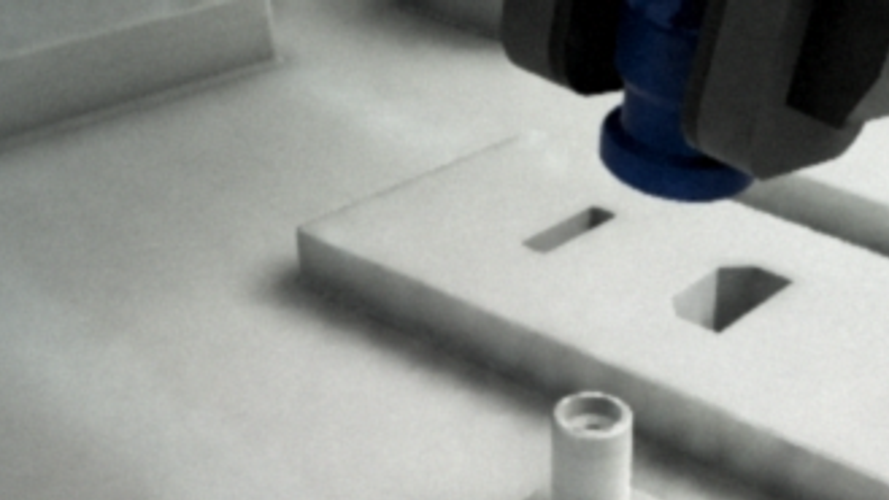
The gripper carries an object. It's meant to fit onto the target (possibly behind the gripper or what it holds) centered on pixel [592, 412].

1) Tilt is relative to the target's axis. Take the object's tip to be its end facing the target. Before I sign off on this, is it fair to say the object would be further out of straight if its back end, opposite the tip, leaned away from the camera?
No

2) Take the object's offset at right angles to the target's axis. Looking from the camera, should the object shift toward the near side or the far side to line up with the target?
Far side

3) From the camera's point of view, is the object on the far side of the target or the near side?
The near side

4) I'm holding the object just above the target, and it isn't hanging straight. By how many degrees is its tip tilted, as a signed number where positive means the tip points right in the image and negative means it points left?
-4°

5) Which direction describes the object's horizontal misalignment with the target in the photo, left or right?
Right

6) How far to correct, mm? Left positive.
7.3 mm
